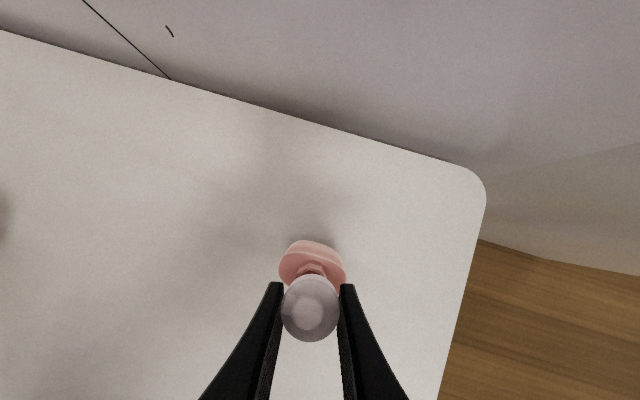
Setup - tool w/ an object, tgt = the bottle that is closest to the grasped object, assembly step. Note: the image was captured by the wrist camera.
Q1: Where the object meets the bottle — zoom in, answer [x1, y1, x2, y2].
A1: [260, 240, 360, 340]
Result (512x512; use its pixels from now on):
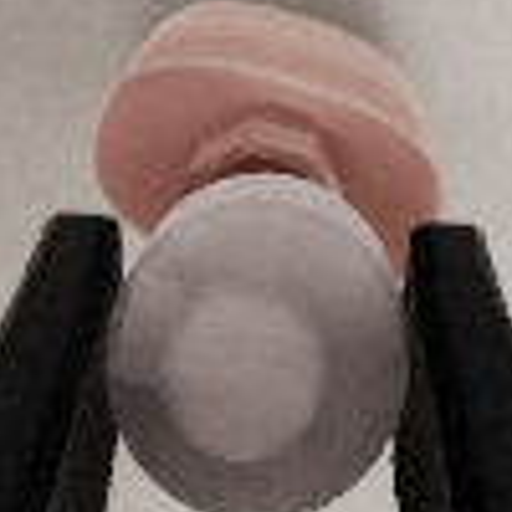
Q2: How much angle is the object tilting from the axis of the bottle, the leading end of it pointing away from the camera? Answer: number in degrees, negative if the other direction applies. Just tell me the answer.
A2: 4
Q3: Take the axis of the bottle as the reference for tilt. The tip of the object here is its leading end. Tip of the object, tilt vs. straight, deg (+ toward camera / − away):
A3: -4°
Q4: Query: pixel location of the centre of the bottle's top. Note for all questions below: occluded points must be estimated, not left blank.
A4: [258, 229]
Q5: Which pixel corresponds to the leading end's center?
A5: [263, 309]
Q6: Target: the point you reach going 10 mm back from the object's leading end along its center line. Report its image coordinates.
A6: [258, 344]
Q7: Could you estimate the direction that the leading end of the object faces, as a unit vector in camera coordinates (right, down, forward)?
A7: [0.01, 0.14, 0.99]
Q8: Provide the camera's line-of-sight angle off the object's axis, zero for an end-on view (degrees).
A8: 16
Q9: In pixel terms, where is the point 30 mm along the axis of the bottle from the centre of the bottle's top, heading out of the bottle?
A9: [242, 332]
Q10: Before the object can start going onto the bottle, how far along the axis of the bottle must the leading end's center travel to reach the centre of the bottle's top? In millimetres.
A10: 23.1 mm
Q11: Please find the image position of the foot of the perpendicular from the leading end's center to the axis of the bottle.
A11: [246, 304]
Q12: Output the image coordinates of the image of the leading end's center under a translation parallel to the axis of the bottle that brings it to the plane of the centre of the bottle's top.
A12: [272, 234]
